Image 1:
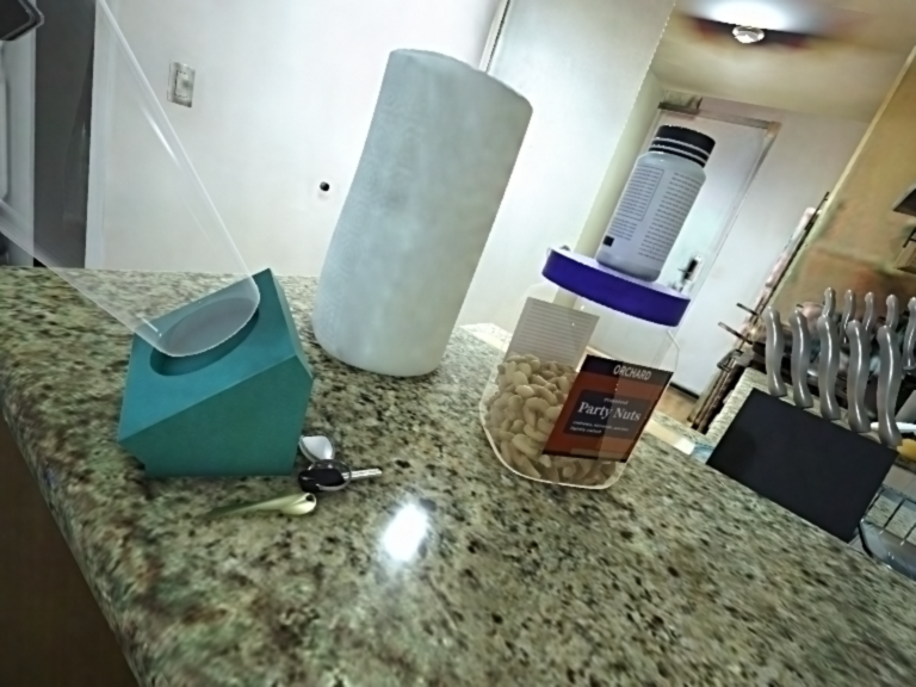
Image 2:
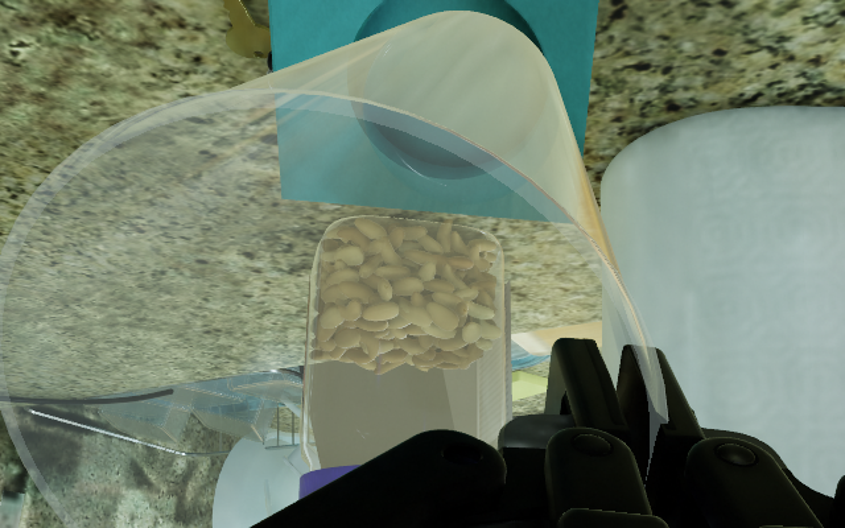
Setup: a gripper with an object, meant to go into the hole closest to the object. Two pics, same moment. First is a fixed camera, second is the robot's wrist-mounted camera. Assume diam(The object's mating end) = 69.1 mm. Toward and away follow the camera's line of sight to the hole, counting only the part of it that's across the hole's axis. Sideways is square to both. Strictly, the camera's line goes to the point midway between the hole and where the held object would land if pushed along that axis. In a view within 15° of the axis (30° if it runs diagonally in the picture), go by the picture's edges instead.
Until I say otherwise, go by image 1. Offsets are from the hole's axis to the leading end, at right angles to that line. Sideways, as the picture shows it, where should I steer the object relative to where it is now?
Further left
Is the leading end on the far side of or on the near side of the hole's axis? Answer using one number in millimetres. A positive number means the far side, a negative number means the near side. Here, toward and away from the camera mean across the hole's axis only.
+4.1
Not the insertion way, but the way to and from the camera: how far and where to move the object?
4.1 mm closer to the camera
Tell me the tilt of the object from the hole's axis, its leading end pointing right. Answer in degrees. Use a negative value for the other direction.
+1
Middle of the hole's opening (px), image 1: [205, 333]
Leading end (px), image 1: [212, 321]
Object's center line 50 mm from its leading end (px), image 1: [158, 255]
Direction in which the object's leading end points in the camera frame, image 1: [0.25, 0.70, 0.67]
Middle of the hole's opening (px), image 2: [445, 85]
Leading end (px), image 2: [462, 106]
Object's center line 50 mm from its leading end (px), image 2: [439, 156]
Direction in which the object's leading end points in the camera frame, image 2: [0.17, -0.44, 0.88]
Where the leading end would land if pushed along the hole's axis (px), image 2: [463, 104]
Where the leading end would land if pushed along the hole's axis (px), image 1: [215, 323]
